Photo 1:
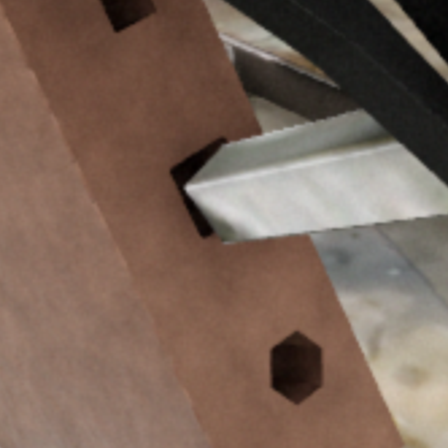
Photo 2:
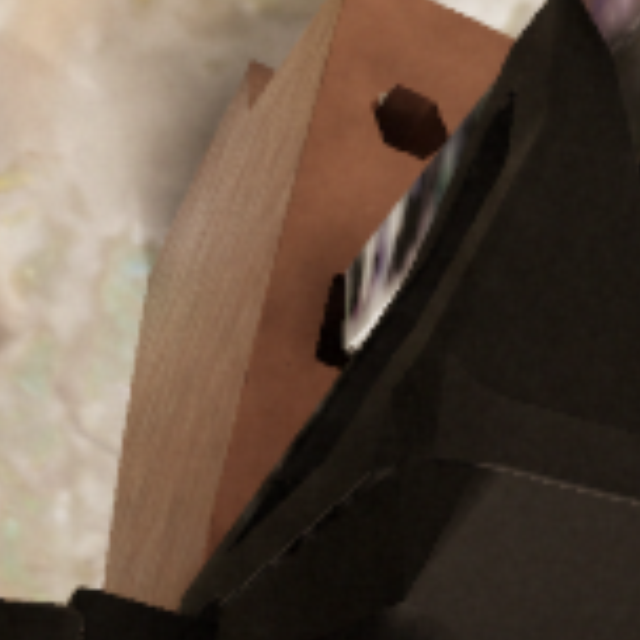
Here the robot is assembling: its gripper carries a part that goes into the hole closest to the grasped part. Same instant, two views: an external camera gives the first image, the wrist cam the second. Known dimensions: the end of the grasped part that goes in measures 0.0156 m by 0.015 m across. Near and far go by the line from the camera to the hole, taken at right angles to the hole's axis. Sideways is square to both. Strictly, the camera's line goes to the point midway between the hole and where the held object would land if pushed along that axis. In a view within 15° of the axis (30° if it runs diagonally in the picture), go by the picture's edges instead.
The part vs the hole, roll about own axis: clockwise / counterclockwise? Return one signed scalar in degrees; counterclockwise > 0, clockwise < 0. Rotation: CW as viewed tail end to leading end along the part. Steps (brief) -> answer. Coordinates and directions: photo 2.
Across its leading end, its midline runs from [342, 312] to [431, 326]
Matched to the hole, that would run from [343, 304] to [430, 333]
So it's rolled about 11° counterclockwise
Answer: 11

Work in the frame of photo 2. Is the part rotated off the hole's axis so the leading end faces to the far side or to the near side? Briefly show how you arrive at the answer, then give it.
Leading end at [387, 319]
50 mm back along its center line: [525, 163]
If it were straight, that would be at [553, 165]
The difference has a component of 18.8 px to the near side
At about 5.54 px/mm, that's 18.8 / 5.54 = 3.4 mm
Its tail end leans asin(3.4 / 50) = 4° that way, so its leading end points to the far side
Answer: far side

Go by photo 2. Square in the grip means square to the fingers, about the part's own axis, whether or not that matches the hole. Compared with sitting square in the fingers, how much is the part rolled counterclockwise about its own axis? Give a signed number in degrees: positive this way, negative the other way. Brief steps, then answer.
Across its leading end, its midline runs from [342, 312] to [431, 326]
Square in the fingers, that would run from [342, 305] to [430, 333]
So it's rolled about 10° counterclockwise
Answer: 10

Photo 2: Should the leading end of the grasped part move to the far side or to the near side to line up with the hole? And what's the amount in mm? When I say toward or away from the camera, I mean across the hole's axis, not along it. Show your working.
Photo 2: leading end at [387, 319], hole at [369, 332]
Photo 1: leading end at [222, 194], hole at [213, 187]
Let g be the gap along the axis, d the offset away from photo 2's camera, and s the offset downward in photo 2
s ≈ 0.4 mm
In photo 2 it looks 3.4 mm out along the axis: 0.57 g + 0.82 d = 3.4
In photo 1 it looks 1.6 mm out along the axis: 0.6 g - 0.12 d - 0.79 s = 1.6
Solving: g = 3.5 mm, d = 1.7 mm
Answer: near side, 1.7 mm

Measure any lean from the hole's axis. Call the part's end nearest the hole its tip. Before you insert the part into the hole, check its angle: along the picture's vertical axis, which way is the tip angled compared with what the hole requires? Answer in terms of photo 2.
Down

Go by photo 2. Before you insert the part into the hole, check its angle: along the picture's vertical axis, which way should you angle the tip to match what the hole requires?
Up
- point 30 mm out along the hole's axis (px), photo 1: [315, 177]
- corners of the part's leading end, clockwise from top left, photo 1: [222, 143], [262, 201], [221, 246], [180, 187]
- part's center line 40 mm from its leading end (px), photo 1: [378, 166]
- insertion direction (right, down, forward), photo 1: [-0.38, 0.05, 0.92]
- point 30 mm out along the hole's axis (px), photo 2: [458, 250]
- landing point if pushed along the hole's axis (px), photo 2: [377, 328]
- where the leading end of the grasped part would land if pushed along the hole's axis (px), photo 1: [211, 195]

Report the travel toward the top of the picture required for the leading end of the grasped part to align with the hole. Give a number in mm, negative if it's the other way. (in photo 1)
1.7
